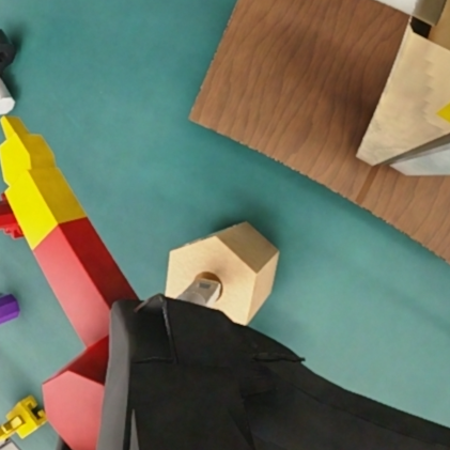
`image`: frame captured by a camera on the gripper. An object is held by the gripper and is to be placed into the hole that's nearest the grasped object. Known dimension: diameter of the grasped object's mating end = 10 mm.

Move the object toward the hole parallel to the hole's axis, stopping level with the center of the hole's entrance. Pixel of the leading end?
[211, 281]
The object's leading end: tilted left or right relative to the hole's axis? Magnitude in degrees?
left, 9 degrees
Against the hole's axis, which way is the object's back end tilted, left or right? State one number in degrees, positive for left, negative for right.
-9
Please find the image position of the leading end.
[210, 283]
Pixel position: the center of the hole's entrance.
[207, 287]
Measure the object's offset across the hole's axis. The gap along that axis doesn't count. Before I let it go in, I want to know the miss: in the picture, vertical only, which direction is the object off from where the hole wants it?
Up
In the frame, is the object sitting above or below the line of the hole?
Above
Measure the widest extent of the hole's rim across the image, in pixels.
33 px
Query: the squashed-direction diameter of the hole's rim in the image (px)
29 px
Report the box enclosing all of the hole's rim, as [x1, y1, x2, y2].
[192, 271, 223, 303]
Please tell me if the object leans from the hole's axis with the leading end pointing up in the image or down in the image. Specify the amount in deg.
0 degrees
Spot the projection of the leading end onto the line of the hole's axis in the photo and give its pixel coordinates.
[206, 288]
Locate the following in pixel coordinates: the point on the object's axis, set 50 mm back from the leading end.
[151, 355]
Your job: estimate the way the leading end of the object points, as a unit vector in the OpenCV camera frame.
[0.37, -0.19, 0.91]
